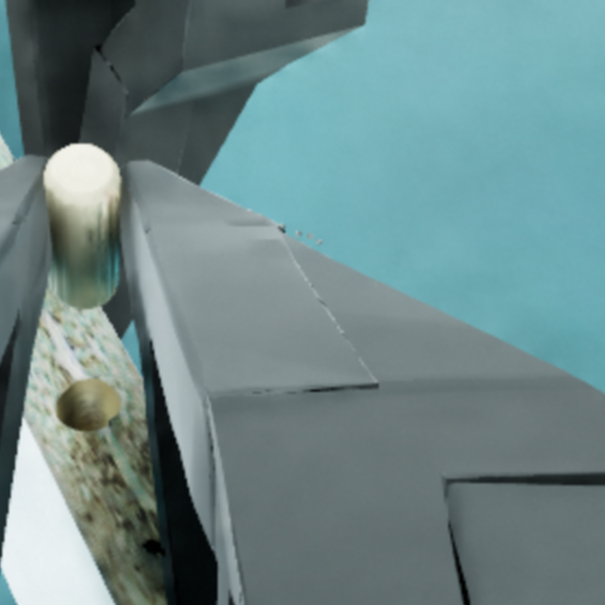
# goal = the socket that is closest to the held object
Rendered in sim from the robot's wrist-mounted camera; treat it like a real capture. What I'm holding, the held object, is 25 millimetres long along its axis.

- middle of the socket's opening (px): (88, 404)
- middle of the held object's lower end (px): (83, 287)
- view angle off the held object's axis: 30°
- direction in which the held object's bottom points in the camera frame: [-0.01, 0.57, 0.82]
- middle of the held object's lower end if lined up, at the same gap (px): (84, 314)
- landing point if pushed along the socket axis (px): (87, 377)

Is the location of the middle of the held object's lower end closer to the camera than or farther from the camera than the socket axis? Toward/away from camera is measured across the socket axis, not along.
farther

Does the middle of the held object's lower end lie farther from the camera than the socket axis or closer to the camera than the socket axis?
farther

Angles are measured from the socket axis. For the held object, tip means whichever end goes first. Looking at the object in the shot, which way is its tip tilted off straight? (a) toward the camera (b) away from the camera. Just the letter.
b

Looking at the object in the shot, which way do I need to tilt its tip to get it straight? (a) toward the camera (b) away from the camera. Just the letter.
a

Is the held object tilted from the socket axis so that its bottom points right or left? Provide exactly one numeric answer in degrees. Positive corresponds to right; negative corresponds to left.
-1

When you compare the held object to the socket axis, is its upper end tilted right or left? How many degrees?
1° right
